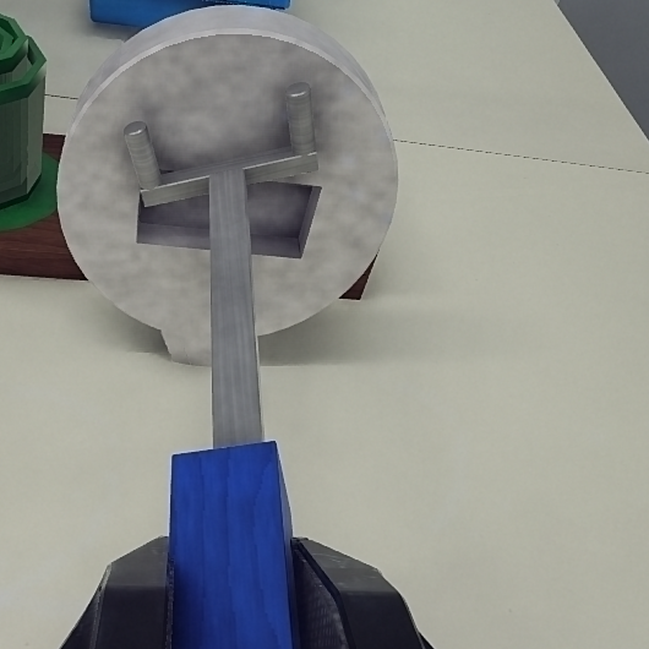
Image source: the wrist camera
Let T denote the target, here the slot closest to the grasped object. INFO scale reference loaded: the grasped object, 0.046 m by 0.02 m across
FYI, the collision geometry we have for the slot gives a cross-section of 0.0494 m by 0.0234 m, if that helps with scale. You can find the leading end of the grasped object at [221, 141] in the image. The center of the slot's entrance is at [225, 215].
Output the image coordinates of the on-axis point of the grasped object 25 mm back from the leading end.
[223, 196]

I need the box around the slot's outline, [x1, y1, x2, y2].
[135, 167, 322, 259]

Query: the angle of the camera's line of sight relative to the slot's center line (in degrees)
33 degrees

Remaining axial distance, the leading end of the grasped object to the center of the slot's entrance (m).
0.002 m

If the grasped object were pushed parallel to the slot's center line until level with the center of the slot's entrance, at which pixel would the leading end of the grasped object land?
[221, 137]

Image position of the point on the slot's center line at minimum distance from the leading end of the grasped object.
[225, 219]

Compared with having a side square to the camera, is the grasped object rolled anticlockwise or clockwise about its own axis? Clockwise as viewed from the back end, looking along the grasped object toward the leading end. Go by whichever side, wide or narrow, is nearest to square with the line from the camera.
Anticlockwise

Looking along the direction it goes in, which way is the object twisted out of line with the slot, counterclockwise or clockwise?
It's twisted 20° counterclockwise out of line.

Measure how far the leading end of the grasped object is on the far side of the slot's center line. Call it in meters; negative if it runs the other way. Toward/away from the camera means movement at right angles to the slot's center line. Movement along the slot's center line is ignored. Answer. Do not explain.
-0.022

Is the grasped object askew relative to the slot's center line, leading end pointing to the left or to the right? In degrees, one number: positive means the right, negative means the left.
0

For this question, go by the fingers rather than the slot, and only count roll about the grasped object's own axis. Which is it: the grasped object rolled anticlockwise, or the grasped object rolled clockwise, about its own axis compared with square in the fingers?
Anticlockwise
